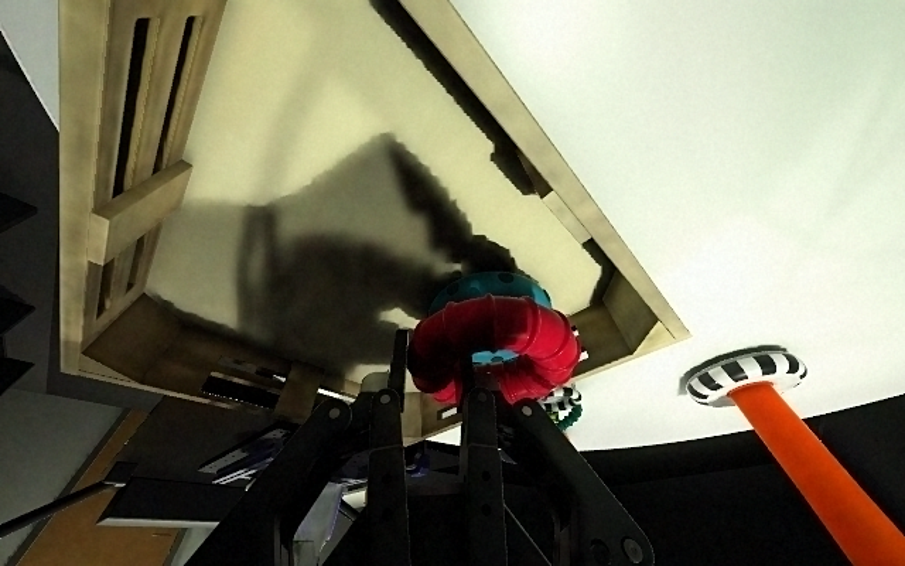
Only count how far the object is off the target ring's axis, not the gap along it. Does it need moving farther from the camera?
Yes.

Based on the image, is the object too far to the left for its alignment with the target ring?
Yes

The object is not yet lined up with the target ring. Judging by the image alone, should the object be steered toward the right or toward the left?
Toward the right

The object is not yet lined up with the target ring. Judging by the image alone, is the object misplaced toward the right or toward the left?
Toward the left
